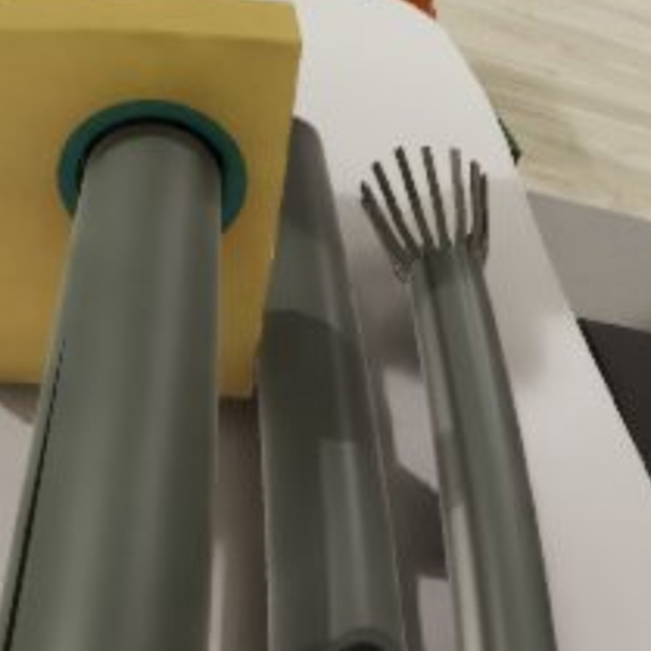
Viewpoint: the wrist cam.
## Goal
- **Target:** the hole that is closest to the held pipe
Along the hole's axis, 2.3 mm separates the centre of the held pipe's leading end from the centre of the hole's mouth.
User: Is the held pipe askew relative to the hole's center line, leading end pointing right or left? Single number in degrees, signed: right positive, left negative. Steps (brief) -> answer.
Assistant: Leading end at [152, 181]
50 mm back along its center line: [136, 337]
If it were straight, that would be at [140, 343]
The difference has a component of 4.7 px left
At about 6.02 px/mm, that's 4.7 / 6.02 = 0.8 mm
Its tail end leans asin(0.8 / 50) = 1° that way, so its leading end points right
=> 1
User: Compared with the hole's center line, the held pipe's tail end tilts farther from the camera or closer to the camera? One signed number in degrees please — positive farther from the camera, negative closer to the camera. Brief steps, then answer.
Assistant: If it were straight, the held pipe would be seen about 33° from end-on
It's seen about 31° from end-on
Its tail end leans 33 - 31 = 2° closer to the camera, so its leading end points farther from the camera
=> -2
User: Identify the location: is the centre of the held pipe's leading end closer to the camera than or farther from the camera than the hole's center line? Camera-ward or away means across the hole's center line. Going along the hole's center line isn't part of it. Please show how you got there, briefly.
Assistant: Leading end at [152, 181], hole at [152, 182]
Gap along the axis ≈ 2.3 mm
Pushed straight in, it lands at [152, 175]
Its miss has a component of 6.4 px closer to the camera
Scale that way ≈ 4.02 px/mm
Offset = 6.4 / 4.02 = 1.6 mm
=> closer
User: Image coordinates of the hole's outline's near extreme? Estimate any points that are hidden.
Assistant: [156, 116]
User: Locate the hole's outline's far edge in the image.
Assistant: [147, 242]
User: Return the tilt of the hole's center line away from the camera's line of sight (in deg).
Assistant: 33
